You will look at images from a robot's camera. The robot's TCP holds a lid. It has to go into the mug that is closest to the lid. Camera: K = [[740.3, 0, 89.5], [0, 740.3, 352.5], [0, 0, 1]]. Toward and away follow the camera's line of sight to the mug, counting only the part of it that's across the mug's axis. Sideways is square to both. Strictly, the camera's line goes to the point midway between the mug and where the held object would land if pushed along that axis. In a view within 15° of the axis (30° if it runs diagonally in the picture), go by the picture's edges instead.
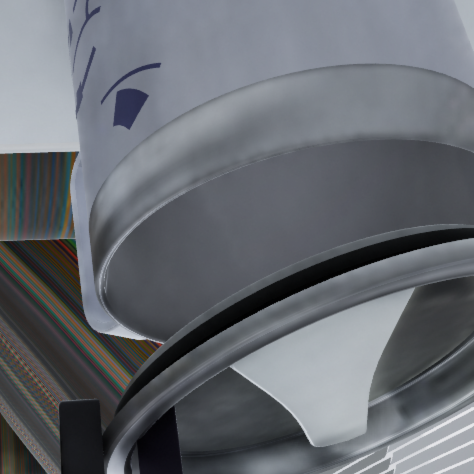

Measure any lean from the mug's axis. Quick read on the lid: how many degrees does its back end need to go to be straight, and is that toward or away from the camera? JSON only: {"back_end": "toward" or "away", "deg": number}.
{"back_end": "away", "deg": 1.6}
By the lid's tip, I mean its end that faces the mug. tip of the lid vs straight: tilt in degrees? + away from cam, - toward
+1.6°
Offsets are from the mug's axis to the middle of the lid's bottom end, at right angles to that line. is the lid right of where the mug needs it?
no
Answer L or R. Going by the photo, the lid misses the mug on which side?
L
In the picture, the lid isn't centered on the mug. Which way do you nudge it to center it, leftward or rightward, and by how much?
Rightward, 1 mm
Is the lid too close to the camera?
Yes.
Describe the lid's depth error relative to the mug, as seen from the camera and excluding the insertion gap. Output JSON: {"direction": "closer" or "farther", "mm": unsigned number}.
{"direction": "closer", "mm": 10}
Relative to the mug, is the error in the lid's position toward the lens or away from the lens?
Toward the lens
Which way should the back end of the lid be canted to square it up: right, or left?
It should be canted left.
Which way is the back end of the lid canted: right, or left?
It's canted right.
